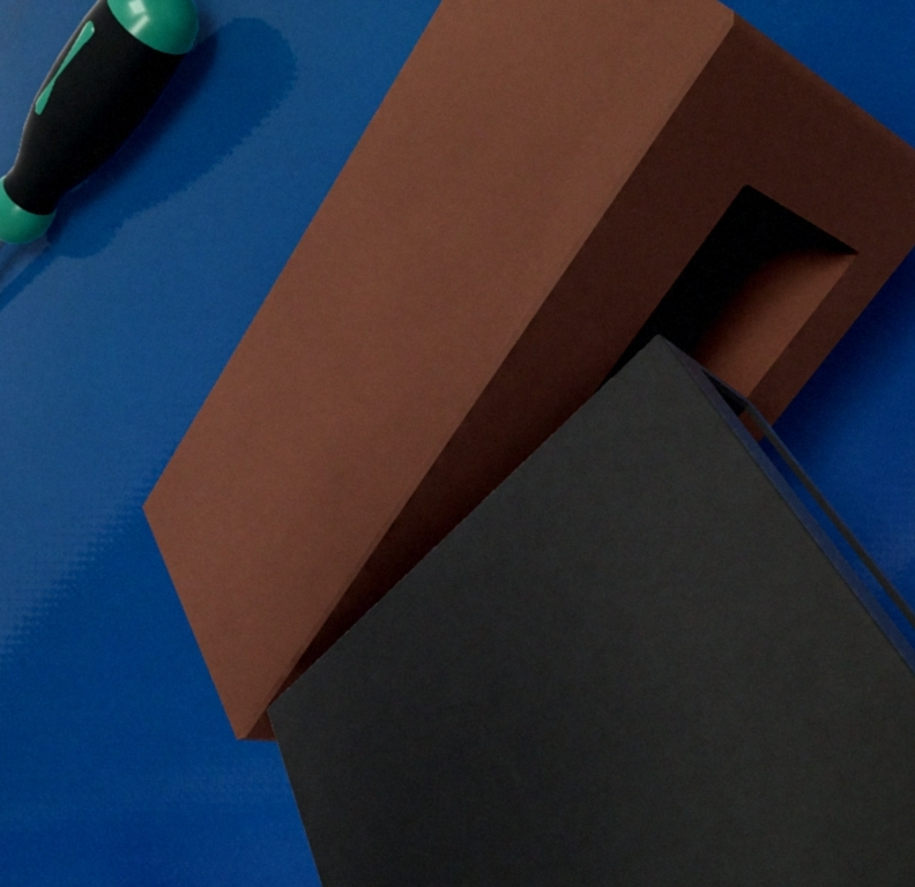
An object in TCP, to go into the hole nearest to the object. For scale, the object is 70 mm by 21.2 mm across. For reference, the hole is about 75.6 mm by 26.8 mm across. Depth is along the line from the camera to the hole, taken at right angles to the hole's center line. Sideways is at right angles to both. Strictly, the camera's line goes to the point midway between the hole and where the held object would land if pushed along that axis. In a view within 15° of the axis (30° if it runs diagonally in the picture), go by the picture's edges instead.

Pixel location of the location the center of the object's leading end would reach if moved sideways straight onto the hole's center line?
[675, 491]
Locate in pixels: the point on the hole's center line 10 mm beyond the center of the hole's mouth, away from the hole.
[675, 491]
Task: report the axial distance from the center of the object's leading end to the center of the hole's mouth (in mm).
10
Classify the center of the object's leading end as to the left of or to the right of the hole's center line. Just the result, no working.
left
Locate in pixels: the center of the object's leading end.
[503, 556]
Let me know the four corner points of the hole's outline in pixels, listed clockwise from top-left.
[745, 183], [859, 252], [550, 650], [421, 632]
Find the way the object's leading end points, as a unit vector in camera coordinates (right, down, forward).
[-0.38, -0.66, 0.65]
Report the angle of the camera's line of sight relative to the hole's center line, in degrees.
52.6
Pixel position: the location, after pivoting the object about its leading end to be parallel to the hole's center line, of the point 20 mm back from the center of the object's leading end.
[580, 670]
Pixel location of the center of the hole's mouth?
[636, 446]
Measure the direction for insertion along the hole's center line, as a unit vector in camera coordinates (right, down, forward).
[-0.45, -0.60, 0.66]
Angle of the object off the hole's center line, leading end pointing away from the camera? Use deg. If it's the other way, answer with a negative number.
-0.6
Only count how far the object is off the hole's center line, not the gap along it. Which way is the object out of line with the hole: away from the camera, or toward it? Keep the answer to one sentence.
It is out of line toward the camera.
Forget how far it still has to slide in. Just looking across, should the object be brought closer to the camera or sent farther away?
farther away
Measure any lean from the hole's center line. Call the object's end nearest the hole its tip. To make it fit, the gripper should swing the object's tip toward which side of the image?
Left
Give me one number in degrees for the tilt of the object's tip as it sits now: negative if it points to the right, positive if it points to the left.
-5.8°
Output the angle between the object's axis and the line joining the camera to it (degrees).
54.2
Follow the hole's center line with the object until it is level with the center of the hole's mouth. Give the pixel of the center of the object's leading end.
[468, 505]
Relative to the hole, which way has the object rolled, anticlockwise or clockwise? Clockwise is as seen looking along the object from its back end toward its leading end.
clockwise
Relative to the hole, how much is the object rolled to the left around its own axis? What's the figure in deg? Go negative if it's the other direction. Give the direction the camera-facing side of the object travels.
-8.8
